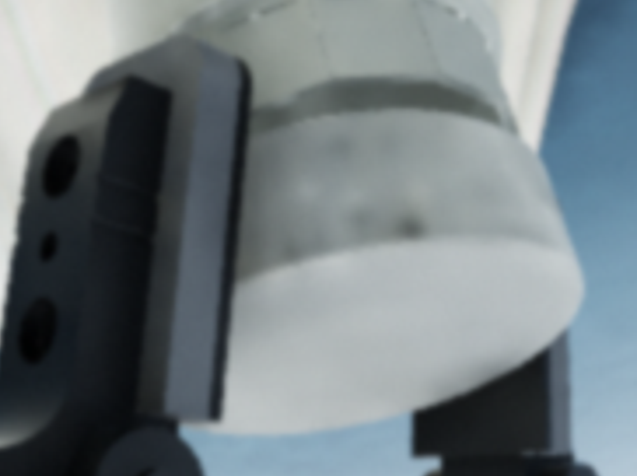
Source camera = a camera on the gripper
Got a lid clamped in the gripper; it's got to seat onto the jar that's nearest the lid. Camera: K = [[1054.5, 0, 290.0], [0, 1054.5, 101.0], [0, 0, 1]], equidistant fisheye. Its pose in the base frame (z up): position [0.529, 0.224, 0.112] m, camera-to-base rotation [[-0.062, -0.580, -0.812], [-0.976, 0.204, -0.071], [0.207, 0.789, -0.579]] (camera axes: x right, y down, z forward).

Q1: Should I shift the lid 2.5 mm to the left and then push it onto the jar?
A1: No. That move goes the wrong way. Move the lid 2.5 mm to the right. Then guide it straight on.
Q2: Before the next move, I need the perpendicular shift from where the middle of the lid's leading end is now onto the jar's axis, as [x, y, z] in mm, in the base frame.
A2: [0.6, -2.5, 0.0]
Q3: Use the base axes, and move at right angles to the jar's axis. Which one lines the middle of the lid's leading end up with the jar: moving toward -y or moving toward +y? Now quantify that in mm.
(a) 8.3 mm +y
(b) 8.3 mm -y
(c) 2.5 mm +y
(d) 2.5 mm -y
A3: d
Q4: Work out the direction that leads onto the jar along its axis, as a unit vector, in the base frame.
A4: [0.00, 0.00, -1.00]
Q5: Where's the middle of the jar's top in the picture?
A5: (342, 194)
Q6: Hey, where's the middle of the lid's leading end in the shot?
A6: (332, 237)
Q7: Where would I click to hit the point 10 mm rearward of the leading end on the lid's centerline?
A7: (348, 311)
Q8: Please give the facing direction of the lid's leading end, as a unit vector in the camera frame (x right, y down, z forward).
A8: [-0.18, -0.80, 0.57]
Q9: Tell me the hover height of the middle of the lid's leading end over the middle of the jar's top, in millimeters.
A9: 5.2
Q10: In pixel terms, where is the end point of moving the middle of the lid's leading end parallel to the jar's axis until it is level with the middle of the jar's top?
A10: (322, 201)
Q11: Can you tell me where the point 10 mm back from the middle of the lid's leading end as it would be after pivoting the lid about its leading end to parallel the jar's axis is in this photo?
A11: (351, 310)
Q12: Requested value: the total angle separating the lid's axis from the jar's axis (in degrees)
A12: 2.0
